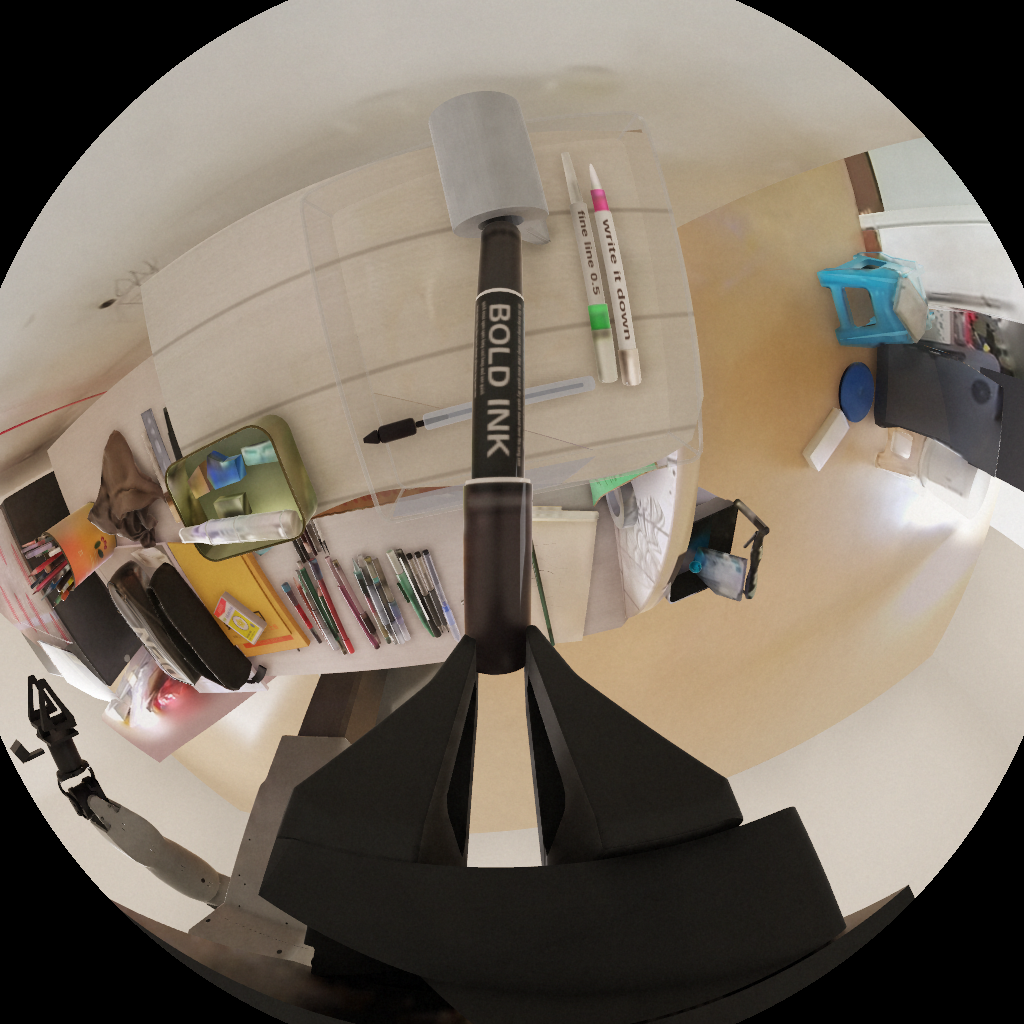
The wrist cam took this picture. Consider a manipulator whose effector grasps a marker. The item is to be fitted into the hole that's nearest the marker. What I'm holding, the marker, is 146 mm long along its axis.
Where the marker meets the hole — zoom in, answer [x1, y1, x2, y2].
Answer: [420, 170, 660, 410]
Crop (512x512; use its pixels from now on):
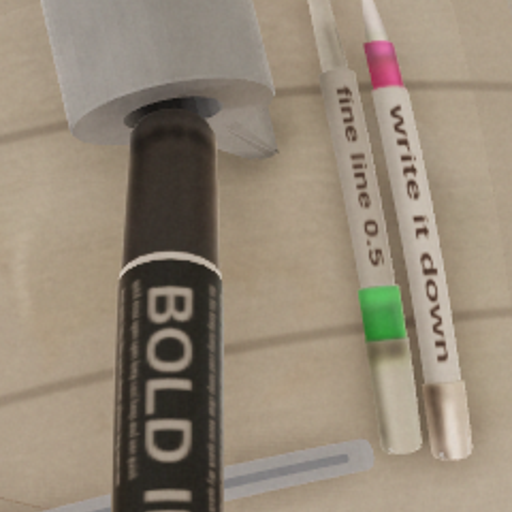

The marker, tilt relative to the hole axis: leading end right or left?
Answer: Right

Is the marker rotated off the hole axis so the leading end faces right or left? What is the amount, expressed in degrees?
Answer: 9.3° right

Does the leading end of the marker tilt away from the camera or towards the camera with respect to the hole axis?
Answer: Away

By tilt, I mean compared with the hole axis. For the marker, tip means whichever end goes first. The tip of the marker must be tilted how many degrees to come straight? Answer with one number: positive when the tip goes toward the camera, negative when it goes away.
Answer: +27.4°

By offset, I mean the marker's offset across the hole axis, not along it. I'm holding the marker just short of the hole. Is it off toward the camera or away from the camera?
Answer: It's off toward the camera.

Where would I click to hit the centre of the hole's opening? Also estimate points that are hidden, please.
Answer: (173, 113)

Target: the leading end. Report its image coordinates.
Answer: (174, 128)

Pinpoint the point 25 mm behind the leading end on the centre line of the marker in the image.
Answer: (173, 241)

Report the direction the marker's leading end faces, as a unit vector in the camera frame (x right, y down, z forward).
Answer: [0.00, -1.00, 0.02]

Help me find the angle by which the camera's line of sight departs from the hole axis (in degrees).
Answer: 72.8

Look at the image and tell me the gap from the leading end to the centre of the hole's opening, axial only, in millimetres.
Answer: 5

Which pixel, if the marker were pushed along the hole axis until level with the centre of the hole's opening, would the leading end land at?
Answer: (169, 105)

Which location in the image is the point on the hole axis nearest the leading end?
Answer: (178, 136)

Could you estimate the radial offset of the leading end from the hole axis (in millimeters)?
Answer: 6
